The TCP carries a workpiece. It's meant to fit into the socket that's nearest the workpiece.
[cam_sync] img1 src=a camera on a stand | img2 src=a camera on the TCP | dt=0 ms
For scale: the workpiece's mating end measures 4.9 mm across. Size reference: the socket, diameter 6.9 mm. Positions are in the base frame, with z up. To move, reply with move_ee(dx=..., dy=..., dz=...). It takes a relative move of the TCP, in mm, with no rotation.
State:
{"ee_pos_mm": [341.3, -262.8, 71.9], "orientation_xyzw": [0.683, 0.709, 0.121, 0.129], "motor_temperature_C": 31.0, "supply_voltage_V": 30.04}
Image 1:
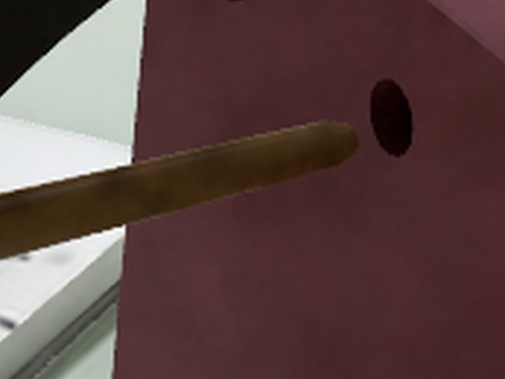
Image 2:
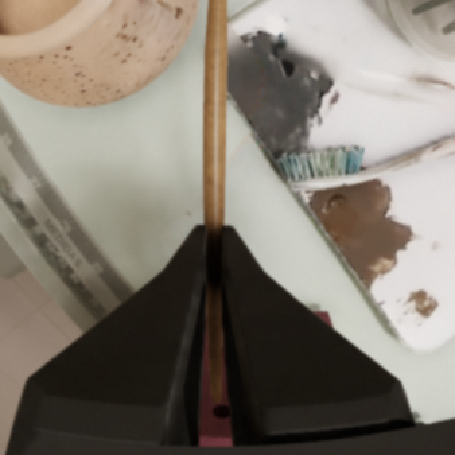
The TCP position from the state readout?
[341.3, -262.8, 71.9]
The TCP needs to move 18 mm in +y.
move_ee(dx=0.0, dy=18.0, dz=0.0)
